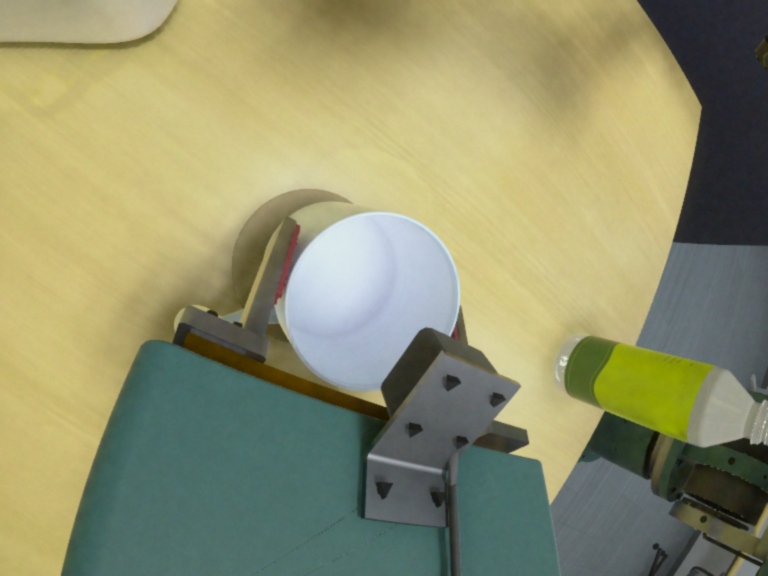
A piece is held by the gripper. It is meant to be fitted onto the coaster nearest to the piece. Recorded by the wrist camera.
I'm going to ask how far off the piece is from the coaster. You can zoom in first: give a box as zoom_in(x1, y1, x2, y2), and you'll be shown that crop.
zoom_in(150, 110, 440, 400)
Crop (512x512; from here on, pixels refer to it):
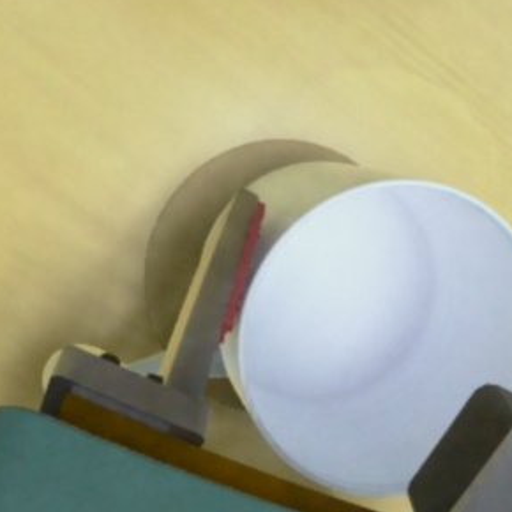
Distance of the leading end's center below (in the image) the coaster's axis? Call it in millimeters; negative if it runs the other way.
1.7
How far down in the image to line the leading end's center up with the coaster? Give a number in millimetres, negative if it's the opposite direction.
-1.7
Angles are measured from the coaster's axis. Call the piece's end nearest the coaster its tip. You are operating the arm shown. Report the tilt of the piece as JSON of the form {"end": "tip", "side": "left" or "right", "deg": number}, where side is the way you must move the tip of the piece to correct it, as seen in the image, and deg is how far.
{"end": "tip", "side": "left", "deg": 3}
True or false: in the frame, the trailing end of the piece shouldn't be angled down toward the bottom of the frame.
True
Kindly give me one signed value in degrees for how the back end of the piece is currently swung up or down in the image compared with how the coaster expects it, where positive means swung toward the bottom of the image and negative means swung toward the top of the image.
+6°
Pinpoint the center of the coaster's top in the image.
x=284, y=278
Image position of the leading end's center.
x=319, y=283
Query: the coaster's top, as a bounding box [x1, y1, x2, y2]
[144, 139, 413, 415]
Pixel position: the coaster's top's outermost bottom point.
x=288, y=416
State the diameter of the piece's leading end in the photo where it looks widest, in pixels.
241 px
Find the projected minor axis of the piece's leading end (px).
231 px
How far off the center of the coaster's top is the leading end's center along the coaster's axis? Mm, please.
Can't tell exactly from nearly end-on: probably 0 to 25 mm. A look from the side would settle it.
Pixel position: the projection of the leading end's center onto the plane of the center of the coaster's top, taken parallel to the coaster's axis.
x=314, y=282
